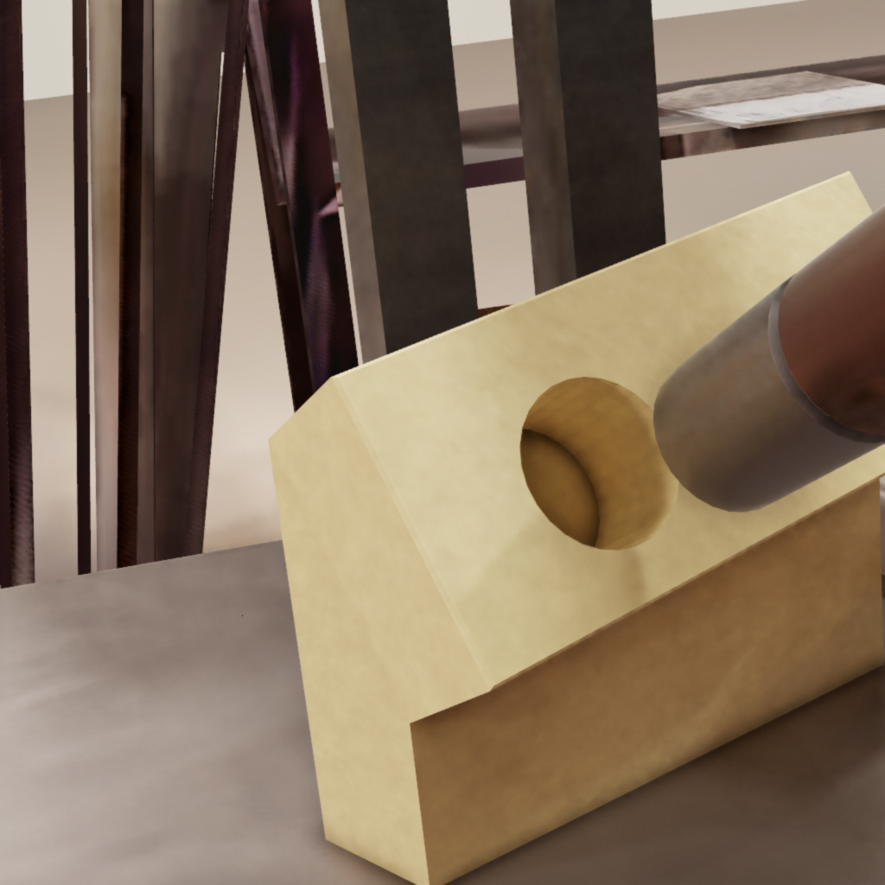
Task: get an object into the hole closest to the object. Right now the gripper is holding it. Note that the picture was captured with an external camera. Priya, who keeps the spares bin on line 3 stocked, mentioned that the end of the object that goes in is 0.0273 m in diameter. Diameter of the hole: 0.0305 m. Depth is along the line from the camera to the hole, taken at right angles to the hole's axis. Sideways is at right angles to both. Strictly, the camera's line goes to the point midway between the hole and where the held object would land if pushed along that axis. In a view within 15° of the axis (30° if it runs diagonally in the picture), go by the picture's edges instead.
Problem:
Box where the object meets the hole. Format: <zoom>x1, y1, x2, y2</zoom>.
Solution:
<zoom>410, 260, 870, 720</zoom>
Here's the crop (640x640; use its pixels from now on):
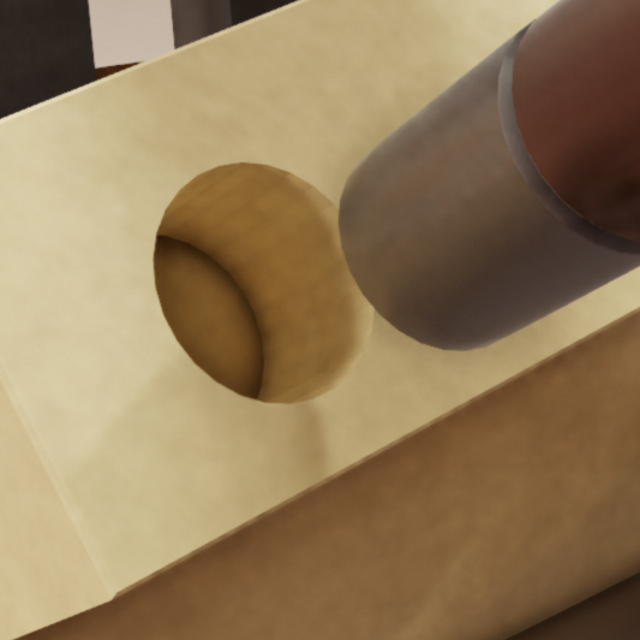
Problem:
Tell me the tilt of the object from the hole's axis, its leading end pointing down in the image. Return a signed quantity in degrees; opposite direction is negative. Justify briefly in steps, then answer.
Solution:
Leading end at (430, 247)
30 mm back along its center line: (584, 146)
If it were straight, that would be at (588, 159)
The difference has a component of 13.2 px up in the image
At about 9.58 px/mm, that's 13.2 / 9.58 = 1.4 mm
Its rear end leans asin(1.4 / 30) = 3° that way, so its leading end points down in the image
=> 3
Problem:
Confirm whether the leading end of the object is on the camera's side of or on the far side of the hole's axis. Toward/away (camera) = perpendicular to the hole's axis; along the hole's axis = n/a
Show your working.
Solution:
Leading end at (430, 247), hole at (266, 281)
Gap along the axis ≈ 18.1 mm
Pushed straight in, it lands at (349, 292)
Its miss has a component of 66.3 px away from the camera
Scale that way ≈ 6.68 px/mm
Offset = 66.3 / 6.68 = 9.9 mm
=> Far side
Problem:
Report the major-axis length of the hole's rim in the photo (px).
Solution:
253 px
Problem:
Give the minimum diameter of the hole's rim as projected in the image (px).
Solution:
207 px
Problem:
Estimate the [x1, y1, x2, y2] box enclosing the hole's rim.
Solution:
[154, 163, 373, 403]
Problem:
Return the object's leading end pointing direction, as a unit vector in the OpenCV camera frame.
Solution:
[-0.39, 0.35, 0.85]
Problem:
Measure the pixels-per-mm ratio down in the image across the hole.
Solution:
8.3
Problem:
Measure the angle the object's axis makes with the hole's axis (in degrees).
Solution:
3 degrees
